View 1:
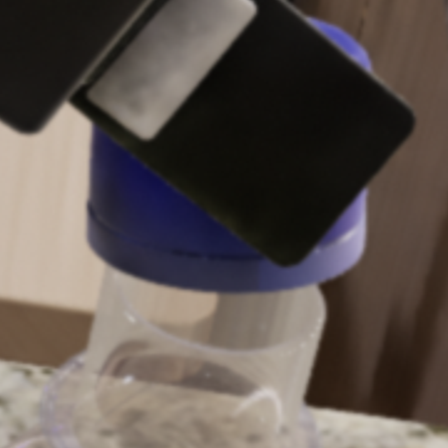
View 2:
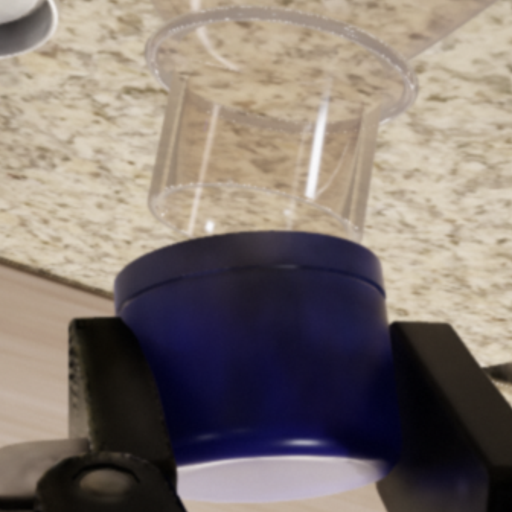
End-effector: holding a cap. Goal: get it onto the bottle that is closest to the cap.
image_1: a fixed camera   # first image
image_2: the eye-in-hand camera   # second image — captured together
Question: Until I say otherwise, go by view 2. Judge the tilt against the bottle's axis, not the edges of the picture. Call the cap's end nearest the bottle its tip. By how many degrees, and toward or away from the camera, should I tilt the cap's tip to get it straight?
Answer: 2.9 degrees, toward the camera.
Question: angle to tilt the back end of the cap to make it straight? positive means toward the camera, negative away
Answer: -2.9°
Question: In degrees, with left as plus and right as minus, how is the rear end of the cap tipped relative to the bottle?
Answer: -14.3°
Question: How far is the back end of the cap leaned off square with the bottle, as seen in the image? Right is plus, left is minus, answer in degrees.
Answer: 14.3°
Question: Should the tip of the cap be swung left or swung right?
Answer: It should be swung right.
